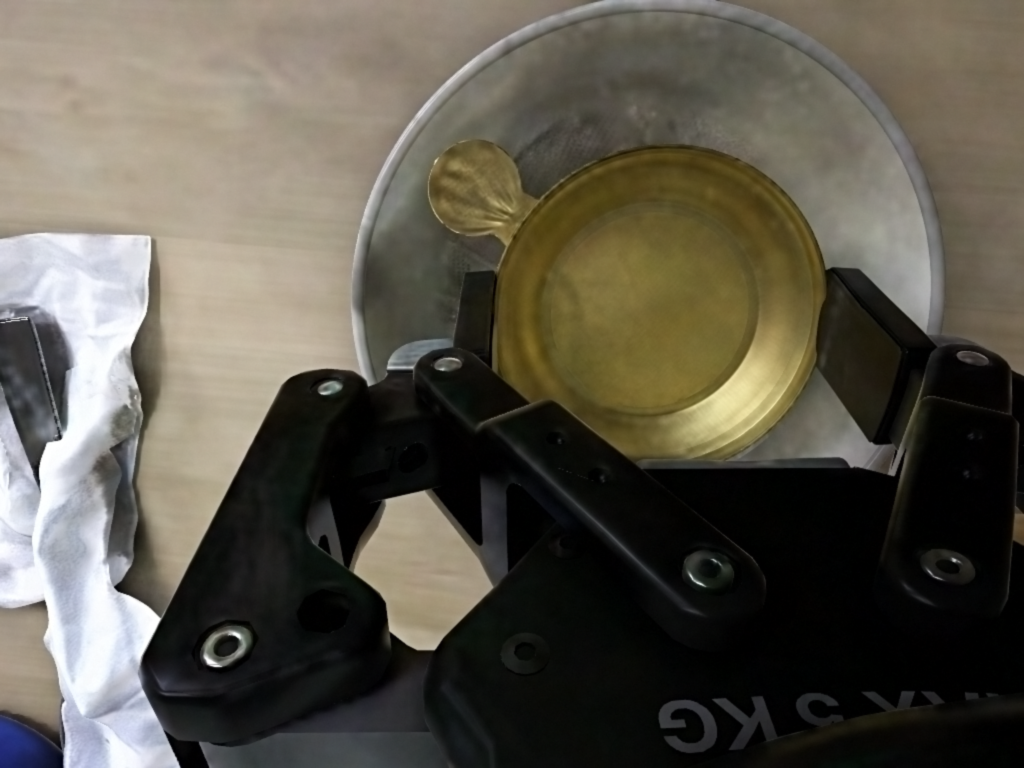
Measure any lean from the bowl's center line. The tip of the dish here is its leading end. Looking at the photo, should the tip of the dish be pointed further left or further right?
It should be pointed further right.
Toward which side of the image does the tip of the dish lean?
Left
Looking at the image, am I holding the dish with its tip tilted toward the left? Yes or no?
Yes
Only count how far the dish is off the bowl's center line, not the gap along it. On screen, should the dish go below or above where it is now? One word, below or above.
below
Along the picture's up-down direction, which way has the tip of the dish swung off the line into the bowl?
Upward
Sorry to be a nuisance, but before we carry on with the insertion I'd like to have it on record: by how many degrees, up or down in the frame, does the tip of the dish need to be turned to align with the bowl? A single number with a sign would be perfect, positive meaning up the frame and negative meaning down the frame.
-4.1°
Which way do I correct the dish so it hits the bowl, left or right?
left
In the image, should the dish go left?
Yes
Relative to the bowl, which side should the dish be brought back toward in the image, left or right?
Left
